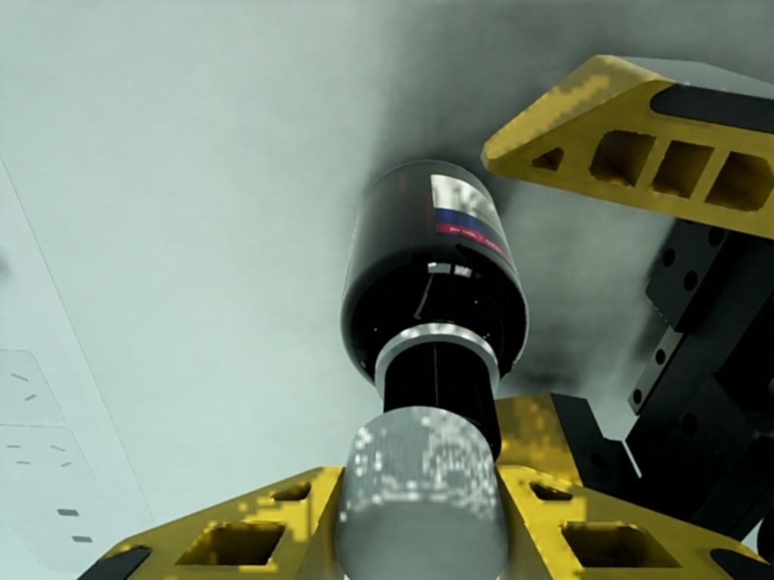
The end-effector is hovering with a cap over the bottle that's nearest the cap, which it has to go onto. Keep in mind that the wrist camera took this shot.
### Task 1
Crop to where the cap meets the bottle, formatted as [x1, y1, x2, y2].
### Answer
[240, 250, 570, 580]
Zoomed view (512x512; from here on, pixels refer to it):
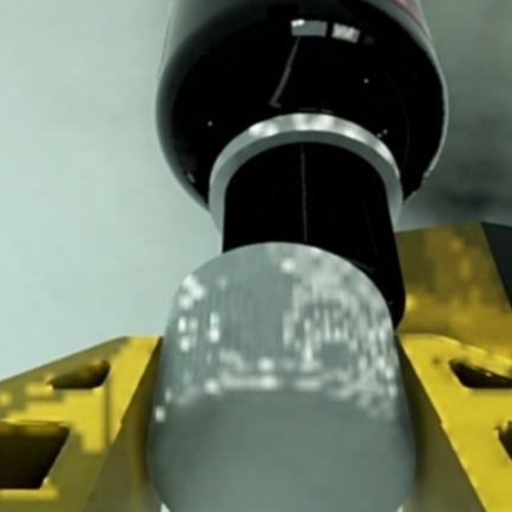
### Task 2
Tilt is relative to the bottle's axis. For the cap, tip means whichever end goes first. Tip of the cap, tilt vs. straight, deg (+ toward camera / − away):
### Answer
-10°
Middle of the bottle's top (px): (312, 306)
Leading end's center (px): (277, 333)
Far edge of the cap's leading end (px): (282, 416)
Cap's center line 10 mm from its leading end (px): (278, 398)
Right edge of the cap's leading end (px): (391, 331)
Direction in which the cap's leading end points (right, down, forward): [0.04, -0.41, 0.91]
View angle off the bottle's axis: 51°
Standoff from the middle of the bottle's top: 4 mm
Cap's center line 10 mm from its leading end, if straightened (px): (279, 409)
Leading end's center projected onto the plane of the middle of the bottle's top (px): (276, 309)
